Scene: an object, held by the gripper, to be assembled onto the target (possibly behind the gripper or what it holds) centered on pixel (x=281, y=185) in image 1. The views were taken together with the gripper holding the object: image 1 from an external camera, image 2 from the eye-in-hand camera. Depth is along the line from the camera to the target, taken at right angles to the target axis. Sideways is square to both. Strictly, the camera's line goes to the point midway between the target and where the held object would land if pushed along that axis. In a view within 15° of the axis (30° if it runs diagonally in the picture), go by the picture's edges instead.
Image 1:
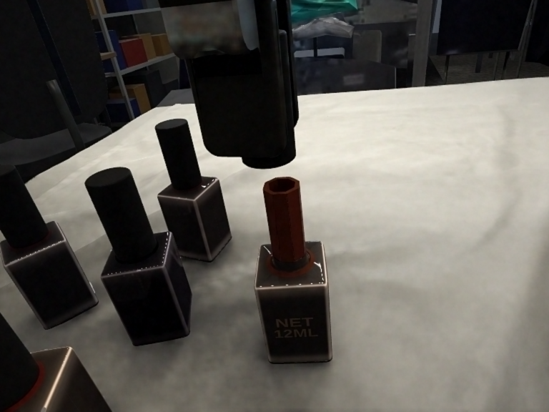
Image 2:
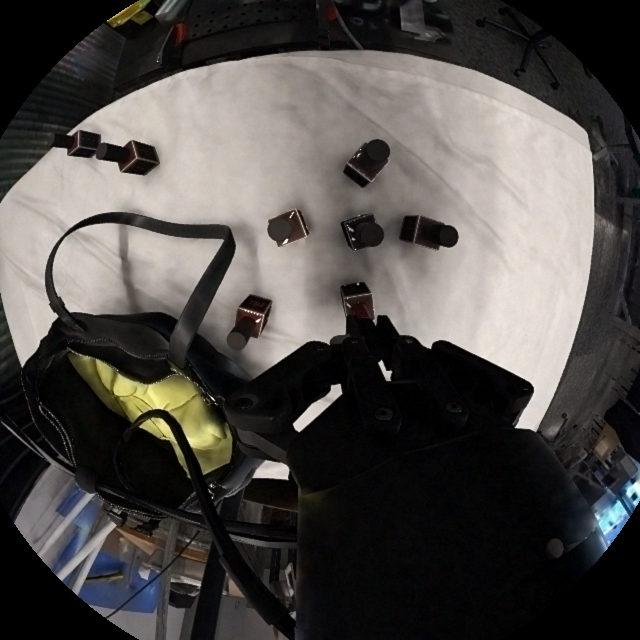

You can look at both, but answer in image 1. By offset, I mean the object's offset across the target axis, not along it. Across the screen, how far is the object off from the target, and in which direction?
2.8 mm to the left
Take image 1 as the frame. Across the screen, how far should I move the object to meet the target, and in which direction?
2.8 mm to the right
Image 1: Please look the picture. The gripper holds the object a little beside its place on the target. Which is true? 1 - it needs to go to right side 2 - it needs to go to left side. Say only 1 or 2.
1
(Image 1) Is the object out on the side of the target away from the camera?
No
